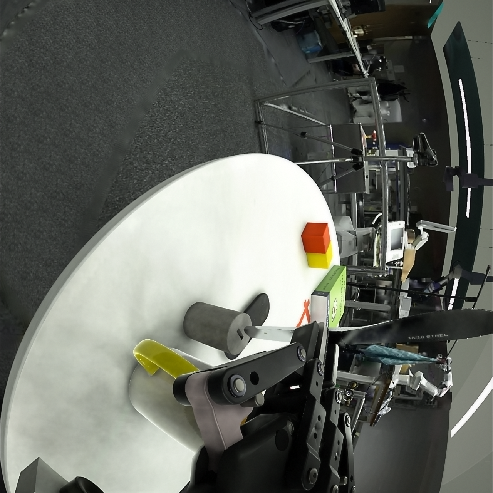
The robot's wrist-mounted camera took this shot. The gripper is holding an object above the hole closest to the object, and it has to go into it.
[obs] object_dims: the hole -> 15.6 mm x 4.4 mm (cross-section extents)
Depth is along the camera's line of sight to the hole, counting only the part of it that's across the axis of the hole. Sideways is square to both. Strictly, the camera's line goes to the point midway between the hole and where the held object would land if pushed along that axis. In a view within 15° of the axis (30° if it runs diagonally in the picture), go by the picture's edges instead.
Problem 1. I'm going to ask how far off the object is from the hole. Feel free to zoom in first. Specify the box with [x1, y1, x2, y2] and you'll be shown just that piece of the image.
[210, 270, 310, 370]
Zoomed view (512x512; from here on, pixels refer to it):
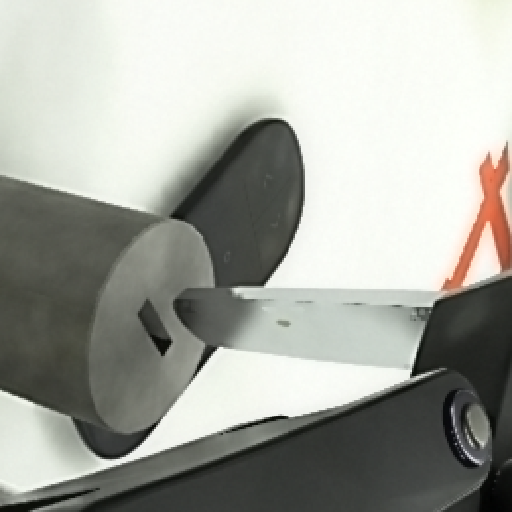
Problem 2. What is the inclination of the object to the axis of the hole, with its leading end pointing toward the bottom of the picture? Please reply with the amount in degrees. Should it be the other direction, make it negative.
5.7
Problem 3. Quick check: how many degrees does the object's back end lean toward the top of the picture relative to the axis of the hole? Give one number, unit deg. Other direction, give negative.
5.7
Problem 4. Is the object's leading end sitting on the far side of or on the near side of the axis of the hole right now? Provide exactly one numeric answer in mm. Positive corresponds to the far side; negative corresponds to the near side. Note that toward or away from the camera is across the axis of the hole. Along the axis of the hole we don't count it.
3.7
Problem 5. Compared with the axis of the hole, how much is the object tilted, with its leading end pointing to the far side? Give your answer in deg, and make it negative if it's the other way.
28.5
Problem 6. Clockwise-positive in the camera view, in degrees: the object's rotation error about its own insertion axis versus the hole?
9.3°
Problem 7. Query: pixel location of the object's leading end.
(186, 315)
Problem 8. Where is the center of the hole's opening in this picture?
(155, 328)
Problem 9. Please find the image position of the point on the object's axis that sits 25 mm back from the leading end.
(263, 321)
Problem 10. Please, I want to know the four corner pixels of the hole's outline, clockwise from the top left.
(147, 297), (173, 340), (162, 358), (136, 315)
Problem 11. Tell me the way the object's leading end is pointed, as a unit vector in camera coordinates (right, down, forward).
[-0.54, 0.24, 0.81]
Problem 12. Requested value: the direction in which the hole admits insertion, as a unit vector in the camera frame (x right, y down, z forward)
[-0.84, -0.06, 0.54]
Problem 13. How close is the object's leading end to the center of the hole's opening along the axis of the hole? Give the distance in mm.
3.7 mm
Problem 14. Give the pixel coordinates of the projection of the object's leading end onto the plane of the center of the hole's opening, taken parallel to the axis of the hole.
(170, 311)
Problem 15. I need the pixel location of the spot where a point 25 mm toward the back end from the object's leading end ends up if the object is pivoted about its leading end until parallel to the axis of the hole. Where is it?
(301, 346)
